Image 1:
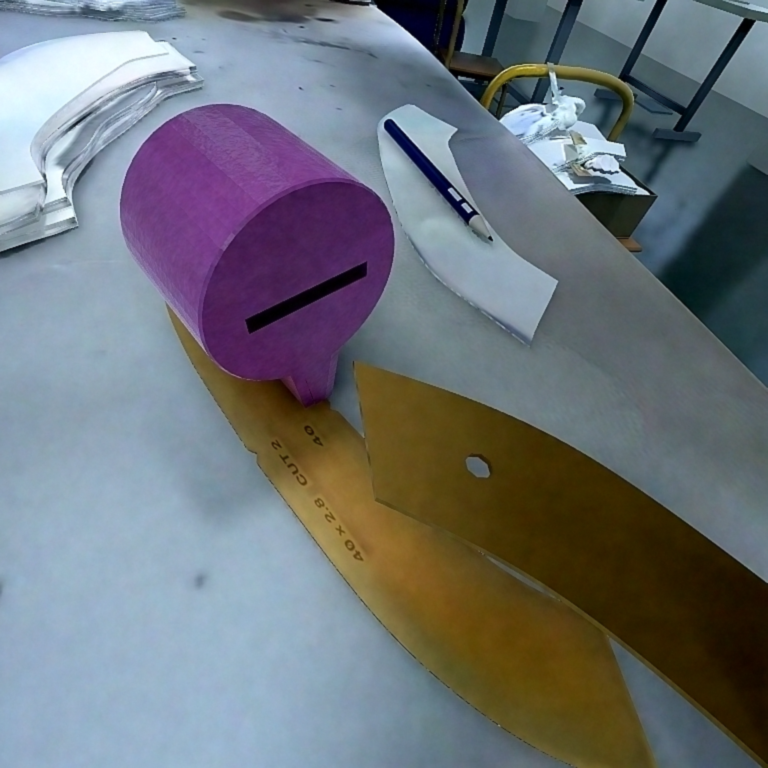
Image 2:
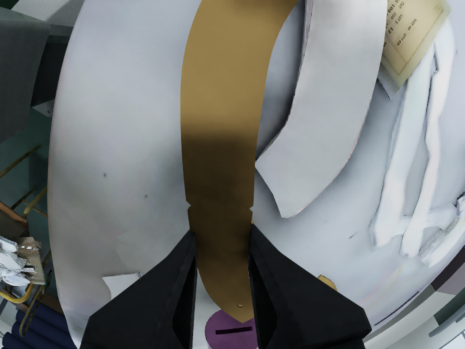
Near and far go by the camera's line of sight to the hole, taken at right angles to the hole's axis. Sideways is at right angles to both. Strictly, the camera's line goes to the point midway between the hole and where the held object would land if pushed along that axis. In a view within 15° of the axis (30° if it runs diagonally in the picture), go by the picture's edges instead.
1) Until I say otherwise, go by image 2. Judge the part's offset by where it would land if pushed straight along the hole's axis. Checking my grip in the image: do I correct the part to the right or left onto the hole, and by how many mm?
Left, 6.0 mm

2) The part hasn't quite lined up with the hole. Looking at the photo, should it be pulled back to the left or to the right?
It should be pulled back to the left.

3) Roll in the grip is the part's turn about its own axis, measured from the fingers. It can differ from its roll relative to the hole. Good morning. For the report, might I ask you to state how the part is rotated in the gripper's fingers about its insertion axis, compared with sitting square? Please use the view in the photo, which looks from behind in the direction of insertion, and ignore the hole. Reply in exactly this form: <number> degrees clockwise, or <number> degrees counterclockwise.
6 degrees clockwise

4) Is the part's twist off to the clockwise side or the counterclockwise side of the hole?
clockwise
